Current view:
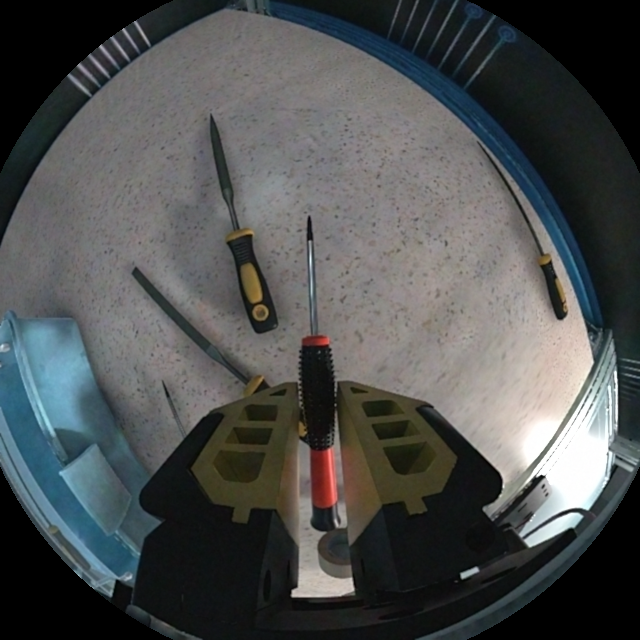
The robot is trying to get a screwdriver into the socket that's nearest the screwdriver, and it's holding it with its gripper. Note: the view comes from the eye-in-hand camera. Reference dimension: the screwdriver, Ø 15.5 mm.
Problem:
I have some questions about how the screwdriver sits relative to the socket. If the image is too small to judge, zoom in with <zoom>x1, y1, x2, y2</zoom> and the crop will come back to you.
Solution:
<zoom>230, 430, 420, 620</zoom>
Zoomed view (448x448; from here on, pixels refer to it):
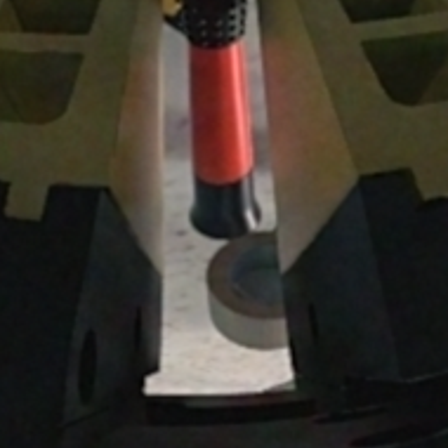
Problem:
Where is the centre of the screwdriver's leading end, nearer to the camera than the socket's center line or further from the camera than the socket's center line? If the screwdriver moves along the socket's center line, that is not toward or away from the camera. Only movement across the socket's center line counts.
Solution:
nearer
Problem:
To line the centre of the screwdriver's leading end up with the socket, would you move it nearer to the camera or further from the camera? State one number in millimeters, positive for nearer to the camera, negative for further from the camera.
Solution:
-6
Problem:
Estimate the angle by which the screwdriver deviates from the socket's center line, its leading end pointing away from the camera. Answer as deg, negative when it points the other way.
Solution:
-4
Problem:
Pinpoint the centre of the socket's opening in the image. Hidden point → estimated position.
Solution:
(268,272)
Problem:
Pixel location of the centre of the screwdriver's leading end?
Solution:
(225,219)
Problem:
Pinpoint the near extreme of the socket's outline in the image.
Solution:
(270,301)
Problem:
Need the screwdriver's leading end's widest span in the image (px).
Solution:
73 px
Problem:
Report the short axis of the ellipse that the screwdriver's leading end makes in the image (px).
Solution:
47 px
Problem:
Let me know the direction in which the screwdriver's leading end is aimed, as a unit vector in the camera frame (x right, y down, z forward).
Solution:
[0.05, 1.00, -0.02]
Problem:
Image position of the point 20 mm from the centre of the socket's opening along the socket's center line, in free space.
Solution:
(269,230)
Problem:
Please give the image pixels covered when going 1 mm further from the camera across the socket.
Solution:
2.9
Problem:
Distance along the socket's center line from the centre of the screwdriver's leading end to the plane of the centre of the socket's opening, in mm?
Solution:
32 mm
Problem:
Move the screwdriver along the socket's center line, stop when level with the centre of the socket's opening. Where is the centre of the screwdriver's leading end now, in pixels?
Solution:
(229,291)
